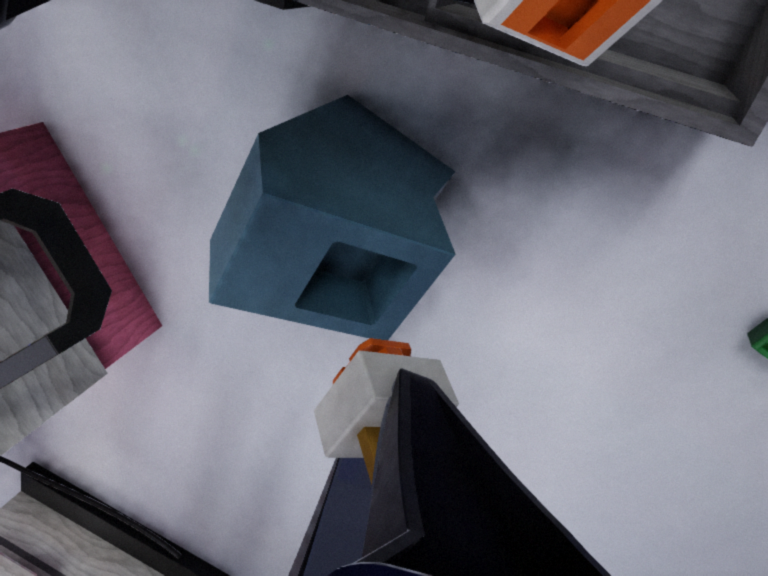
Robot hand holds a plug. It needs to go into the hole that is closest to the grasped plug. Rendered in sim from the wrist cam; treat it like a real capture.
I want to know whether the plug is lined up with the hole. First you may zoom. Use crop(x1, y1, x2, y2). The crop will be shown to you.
crop(190, 160, 490, 460)
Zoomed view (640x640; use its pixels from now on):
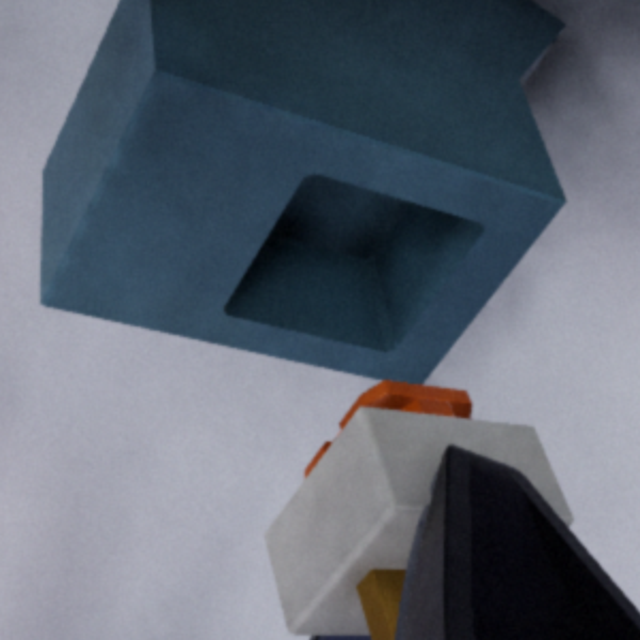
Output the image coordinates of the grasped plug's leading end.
(384, 435)
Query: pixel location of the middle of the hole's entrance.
(353, 269)
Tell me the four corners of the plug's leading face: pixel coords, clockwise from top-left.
(370, 373), (479, 388), (395, 490), (290, 482)
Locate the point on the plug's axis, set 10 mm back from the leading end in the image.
(406, 501)
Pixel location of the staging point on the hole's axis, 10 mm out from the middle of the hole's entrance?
(364, 324)
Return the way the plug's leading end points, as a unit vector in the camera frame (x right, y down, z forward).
[-0.28, -0.72, 0.63]
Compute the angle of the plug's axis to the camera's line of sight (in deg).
57
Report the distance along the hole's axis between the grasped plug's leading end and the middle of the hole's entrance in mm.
22.9 mm
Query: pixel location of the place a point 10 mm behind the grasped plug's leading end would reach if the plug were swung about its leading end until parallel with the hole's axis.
(397, 501)
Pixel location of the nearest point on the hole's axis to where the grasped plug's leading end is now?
(381, 402)
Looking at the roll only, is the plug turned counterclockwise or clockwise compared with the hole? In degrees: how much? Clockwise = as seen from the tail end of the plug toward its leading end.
0°
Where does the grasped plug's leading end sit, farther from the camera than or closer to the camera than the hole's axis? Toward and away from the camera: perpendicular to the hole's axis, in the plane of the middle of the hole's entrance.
farther
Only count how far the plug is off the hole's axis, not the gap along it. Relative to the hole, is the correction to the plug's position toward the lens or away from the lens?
Toward the lens
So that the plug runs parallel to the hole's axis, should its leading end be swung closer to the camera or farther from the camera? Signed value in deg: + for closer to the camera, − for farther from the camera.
-3
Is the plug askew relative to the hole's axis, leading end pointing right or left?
left
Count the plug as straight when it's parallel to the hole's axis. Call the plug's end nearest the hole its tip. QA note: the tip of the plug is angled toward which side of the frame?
Left
